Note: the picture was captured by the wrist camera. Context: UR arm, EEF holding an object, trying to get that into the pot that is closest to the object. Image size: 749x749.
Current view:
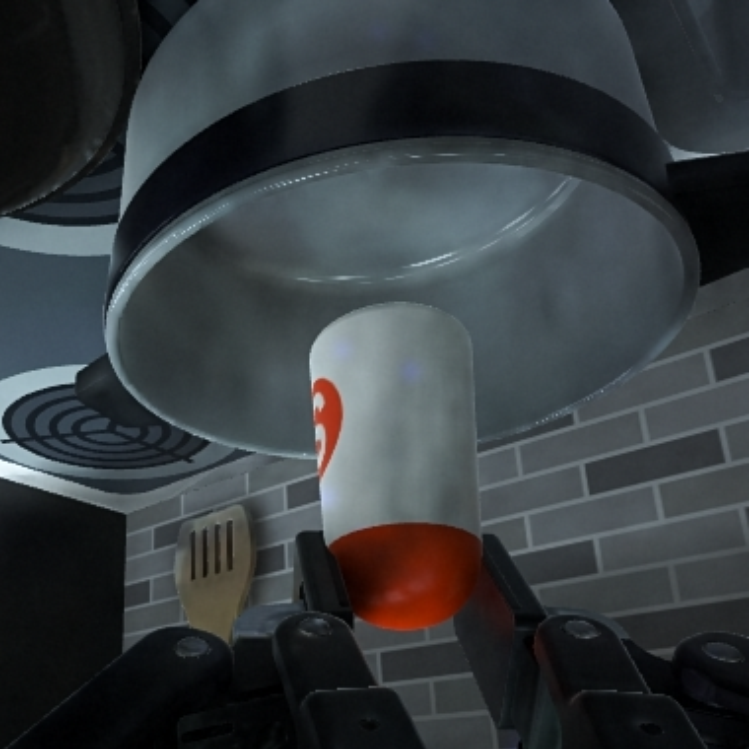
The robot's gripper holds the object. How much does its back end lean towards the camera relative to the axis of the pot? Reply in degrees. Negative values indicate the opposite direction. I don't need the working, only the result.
+5

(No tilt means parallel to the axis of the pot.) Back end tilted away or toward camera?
toward

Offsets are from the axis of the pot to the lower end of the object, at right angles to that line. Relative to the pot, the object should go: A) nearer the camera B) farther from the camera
B

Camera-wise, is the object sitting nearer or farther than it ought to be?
nearer
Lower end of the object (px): (388, 345)
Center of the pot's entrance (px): (388, 355)
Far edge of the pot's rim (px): (397, 455)
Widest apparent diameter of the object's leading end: 157 px
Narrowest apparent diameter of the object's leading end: 88 px
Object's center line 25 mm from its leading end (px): (395, 450)
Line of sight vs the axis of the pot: 61 degrees
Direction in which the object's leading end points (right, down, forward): [0.01, -0.91, 0.40]
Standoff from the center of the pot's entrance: 2.5 mm
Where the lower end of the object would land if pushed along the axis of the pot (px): (387, 335)
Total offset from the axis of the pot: 8.8 mm
